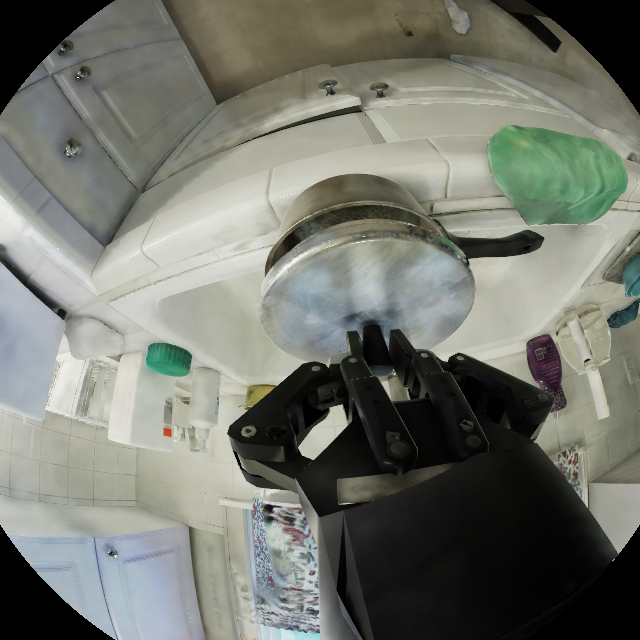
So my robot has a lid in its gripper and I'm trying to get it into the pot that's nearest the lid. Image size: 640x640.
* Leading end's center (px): [366, 297]
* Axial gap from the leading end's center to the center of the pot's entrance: 26.3 mm

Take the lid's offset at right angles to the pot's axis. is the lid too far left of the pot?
no

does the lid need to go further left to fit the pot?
yes
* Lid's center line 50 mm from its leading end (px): [375, 358]
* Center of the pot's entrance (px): [360, 279]
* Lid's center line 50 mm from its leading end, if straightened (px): [376, 360]

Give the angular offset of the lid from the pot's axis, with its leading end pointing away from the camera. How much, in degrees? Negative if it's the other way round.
5

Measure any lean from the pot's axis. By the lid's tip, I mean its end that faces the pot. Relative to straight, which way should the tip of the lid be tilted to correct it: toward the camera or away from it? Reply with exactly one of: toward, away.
toward

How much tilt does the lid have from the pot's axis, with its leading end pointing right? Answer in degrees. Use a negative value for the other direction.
0
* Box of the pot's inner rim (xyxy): [267, 205, 448, 323]
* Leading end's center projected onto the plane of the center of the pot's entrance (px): [361, 270]

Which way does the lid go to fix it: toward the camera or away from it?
Away from the camera, 12.3 mm.

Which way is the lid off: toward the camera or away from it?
Toward the camera, 12.3 mm.
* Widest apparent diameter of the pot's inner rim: 182 px
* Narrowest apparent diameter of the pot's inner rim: 116 px
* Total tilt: 5°
